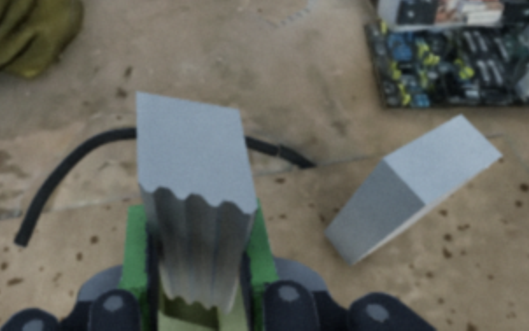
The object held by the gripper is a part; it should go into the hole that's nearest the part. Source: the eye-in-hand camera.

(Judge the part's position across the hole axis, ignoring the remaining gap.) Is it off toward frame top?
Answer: Yes
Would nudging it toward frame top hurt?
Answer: Yes
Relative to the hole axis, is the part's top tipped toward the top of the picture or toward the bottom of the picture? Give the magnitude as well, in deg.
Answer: up, 4 degrees
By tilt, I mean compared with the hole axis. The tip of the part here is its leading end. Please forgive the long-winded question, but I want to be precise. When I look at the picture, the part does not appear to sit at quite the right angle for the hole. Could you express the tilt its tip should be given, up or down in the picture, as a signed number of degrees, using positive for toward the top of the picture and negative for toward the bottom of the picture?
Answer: +4°
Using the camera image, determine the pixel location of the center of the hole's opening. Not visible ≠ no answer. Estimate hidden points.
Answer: [187, 286]
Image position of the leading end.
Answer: [193, 269]
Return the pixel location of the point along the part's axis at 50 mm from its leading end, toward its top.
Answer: [192, 229]
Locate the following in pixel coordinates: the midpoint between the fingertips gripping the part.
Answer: [195, 224]
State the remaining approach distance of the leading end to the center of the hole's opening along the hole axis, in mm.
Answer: Can't tell exactly when looking along the axis: probably 9 to 34 mm. A side view would settle it.
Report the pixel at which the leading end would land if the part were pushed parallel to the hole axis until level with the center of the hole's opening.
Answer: [194, 278]
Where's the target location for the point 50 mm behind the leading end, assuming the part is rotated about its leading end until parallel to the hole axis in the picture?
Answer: [191, 240]
